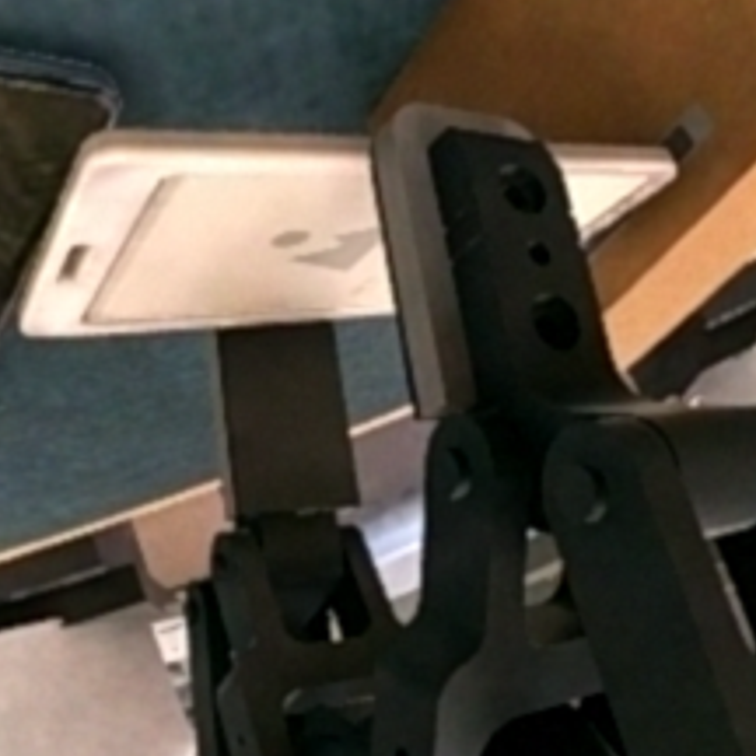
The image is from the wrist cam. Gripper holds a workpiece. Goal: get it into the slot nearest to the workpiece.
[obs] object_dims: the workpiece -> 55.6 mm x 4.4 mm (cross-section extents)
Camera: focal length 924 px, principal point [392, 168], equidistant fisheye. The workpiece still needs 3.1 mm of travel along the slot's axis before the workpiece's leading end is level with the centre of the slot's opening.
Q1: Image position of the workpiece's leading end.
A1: [576, 234]
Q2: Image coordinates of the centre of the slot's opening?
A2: [591, 236]
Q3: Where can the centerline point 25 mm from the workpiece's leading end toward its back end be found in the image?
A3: [468, 239]
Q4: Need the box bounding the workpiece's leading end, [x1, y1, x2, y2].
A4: [491, 149, 682, 302]
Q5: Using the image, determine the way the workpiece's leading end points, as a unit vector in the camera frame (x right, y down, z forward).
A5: [0.84, 0.01, 0.54]
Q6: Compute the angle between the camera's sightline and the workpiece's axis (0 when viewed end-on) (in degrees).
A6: 46
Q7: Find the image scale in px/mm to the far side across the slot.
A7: 4.1
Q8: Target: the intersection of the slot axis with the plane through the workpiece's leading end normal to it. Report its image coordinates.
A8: [580, 237]
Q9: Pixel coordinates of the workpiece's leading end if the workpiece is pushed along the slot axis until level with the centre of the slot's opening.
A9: [588, 233]
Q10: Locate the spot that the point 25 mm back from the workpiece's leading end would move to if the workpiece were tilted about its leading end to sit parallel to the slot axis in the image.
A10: [475, 240]
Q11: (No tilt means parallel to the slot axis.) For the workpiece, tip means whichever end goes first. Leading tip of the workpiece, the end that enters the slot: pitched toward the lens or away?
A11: Toward the lens
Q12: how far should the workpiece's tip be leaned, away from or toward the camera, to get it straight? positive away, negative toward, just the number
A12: +4°
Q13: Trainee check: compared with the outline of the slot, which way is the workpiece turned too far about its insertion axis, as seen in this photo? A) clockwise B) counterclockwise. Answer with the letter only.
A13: A
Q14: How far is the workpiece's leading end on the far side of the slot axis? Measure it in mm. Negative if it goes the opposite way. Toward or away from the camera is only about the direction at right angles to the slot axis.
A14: 1
